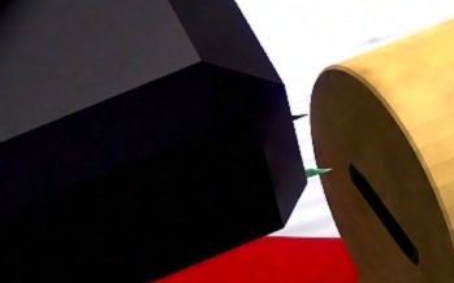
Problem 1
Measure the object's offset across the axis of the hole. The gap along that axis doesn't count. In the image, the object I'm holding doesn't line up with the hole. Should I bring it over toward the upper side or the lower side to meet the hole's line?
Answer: lower

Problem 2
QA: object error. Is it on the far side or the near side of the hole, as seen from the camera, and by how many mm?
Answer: Far side, 9.5 mm

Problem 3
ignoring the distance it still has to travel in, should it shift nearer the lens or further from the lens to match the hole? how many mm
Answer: nearer the lens, 9.5 mm

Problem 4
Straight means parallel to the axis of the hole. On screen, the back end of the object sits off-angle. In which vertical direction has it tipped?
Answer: Up

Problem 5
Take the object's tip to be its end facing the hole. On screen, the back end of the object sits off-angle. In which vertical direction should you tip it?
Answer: Down

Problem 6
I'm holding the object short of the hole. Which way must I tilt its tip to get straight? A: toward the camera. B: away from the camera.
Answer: A
